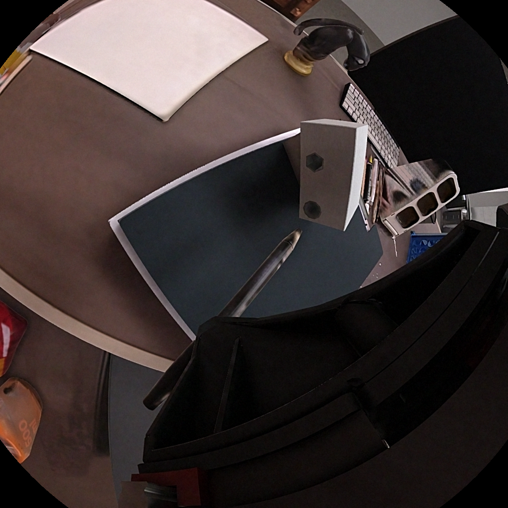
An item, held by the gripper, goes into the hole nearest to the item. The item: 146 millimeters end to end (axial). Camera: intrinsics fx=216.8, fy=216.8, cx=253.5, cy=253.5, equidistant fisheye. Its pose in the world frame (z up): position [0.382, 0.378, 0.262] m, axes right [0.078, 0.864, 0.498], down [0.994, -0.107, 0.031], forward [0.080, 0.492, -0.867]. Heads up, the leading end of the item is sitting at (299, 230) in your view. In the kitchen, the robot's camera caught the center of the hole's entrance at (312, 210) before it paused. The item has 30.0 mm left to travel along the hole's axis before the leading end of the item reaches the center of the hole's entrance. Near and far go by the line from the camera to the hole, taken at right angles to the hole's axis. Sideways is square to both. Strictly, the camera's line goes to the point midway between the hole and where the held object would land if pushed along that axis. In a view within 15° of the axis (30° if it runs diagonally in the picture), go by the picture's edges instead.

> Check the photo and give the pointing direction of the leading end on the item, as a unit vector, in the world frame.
[-0.57, 0.82, -0.12]
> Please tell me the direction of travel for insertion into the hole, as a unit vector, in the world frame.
[-0.45, 0.85, -0.26]
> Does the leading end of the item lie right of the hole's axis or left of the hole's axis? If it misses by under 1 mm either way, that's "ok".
Right
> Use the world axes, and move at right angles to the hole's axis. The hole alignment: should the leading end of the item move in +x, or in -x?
-x
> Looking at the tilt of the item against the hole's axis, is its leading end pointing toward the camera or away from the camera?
Toward
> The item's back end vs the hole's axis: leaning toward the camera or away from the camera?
Away
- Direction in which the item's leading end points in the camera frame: [0.60, -0.65, 0.46]
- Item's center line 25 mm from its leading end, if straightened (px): (282, 248)
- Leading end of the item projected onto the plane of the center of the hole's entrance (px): (315, 212)
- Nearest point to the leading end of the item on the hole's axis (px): (296, 226)
